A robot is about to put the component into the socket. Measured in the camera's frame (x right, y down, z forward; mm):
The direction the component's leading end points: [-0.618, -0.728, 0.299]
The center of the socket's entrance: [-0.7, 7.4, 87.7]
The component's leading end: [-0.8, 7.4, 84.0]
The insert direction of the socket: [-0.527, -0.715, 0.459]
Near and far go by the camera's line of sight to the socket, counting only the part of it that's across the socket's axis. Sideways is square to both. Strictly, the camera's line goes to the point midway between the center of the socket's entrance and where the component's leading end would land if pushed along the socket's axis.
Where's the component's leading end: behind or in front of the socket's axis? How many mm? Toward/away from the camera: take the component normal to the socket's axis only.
3 mm in front
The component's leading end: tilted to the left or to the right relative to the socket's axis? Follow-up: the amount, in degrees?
4° left
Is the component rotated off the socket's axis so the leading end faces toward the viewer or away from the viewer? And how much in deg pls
10° toward
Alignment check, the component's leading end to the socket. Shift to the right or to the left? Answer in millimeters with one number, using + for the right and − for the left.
0
